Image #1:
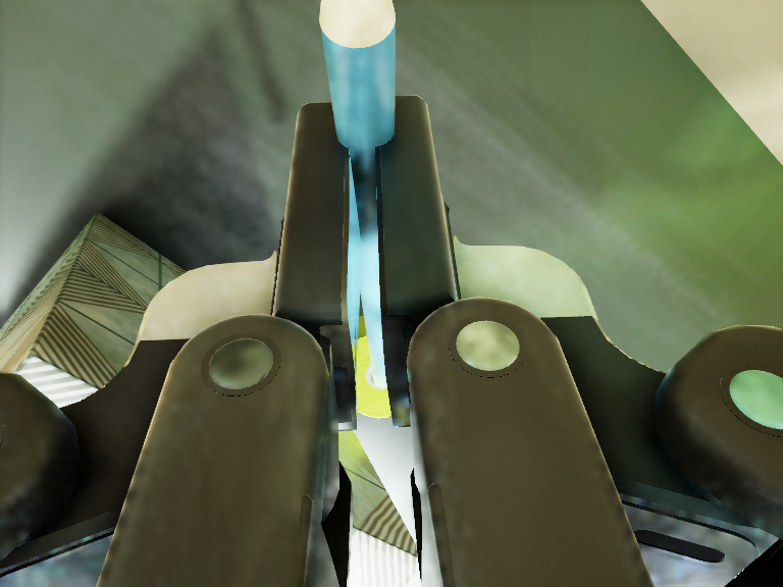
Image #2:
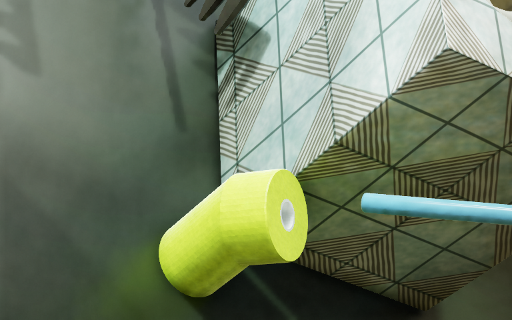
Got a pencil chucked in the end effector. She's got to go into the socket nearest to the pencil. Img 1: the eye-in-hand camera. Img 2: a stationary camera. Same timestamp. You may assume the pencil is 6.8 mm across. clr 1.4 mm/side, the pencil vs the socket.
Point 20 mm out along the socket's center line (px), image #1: (387, 373)
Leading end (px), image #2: (362, 202)
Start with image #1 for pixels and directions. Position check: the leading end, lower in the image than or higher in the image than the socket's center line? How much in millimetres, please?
2 mm lower
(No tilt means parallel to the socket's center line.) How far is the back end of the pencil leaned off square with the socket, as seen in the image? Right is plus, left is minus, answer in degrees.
-8°
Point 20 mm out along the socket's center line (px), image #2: (339, 210)
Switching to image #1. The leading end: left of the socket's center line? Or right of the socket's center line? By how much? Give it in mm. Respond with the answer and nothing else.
2 mm left
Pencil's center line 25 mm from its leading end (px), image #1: (382, 361)
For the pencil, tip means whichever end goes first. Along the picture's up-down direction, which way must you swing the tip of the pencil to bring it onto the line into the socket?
Upward
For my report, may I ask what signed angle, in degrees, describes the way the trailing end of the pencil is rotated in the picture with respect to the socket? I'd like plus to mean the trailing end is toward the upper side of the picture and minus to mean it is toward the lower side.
+11°
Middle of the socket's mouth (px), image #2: (287, 215)
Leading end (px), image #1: (383, 378)
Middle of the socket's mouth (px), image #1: (380, 374)
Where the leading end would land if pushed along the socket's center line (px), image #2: (289, 209)
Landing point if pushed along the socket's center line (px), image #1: (374, 379)
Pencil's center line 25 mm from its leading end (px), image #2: (434, 208)
